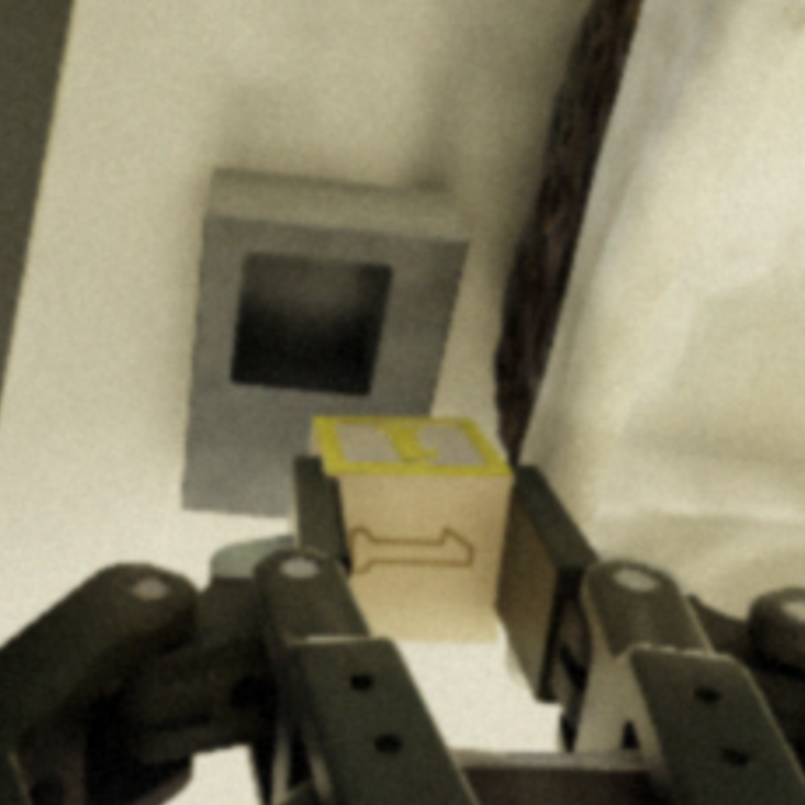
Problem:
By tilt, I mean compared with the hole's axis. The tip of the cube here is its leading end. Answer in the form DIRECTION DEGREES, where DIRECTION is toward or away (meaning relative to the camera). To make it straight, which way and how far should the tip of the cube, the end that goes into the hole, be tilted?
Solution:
toward 14
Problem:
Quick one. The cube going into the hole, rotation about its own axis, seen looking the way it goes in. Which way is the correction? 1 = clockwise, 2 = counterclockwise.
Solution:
1
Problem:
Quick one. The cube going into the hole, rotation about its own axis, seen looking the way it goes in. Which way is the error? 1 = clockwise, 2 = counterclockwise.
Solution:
2
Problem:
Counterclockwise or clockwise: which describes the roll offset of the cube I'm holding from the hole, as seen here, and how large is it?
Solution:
Counterclockwise, 5°.
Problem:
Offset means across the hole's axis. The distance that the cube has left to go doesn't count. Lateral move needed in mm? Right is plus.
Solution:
-12 mm
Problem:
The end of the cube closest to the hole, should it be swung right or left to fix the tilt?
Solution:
It should be swung right.
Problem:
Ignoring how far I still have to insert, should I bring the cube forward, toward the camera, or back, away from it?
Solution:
I should bring it forward.
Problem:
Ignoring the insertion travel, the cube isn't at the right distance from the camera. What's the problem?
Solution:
It's too far from the camera.
